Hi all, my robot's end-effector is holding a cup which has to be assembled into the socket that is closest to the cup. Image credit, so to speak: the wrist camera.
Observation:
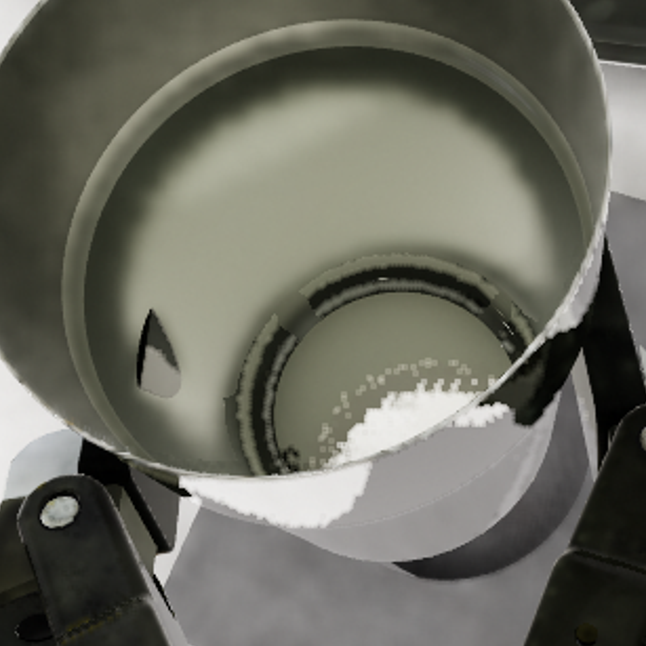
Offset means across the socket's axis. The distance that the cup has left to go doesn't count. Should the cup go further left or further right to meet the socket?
right
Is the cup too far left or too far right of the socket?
left
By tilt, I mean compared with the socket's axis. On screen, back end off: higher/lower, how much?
Higher, 3°
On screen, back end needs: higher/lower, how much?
Lower, 3°
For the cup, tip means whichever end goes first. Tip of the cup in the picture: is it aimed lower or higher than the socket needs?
lower
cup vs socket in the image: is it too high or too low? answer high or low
low
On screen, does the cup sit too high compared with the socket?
No
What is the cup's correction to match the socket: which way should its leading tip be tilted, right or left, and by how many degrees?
Right, 8 degrees
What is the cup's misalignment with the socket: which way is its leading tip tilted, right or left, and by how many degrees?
Left, 8 degrees
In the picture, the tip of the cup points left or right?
left
